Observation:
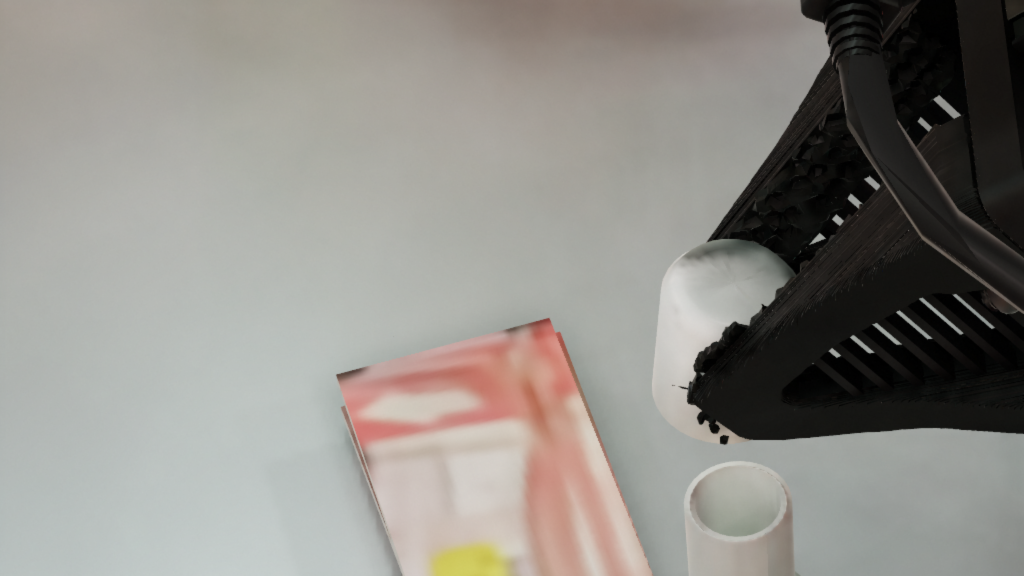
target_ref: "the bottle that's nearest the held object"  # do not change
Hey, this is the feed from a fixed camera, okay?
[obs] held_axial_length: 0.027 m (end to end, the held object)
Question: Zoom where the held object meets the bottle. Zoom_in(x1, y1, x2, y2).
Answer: zoom_in(530, 206, 900, 576)
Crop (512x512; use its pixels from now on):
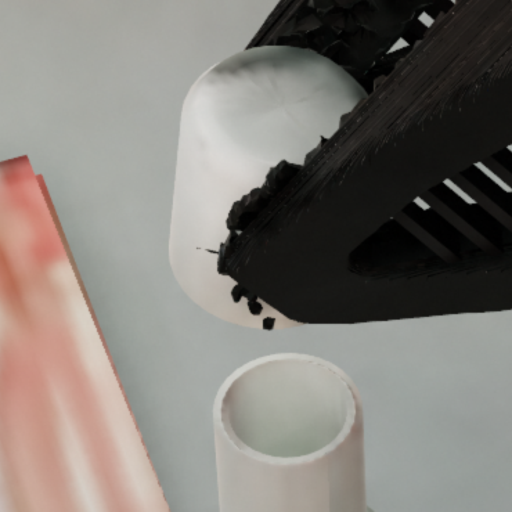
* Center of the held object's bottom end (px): [264, 254]
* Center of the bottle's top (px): [287, 411]
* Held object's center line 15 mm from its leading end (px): [274, 174]
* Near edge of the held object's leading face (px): [268, 329]
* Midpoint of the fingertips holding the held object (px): [246, 213]
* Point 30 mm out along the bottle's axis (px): [279, 255]
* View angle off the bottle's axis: 39 degrees
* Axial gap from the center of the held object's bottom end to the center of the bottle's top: 26.5 mm
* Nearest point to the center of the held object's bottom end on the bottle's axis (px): [280, 274]

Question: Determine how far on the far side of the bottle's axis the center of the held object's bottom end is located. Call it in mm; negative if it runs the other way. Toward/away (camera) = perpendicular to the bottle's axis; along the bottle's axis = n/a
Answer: 3.3

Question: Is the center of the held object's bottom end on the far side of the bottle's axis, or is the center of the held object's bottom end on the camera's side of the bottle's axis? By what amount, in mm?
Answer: 3.3 mm to the far side

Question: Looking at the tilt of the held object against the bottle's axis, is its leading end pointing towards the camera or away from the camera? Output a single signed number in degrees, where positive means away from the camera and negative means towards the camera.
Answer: 1

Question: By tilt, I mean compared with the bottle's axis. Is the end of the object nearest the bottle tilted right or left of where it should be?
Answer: left
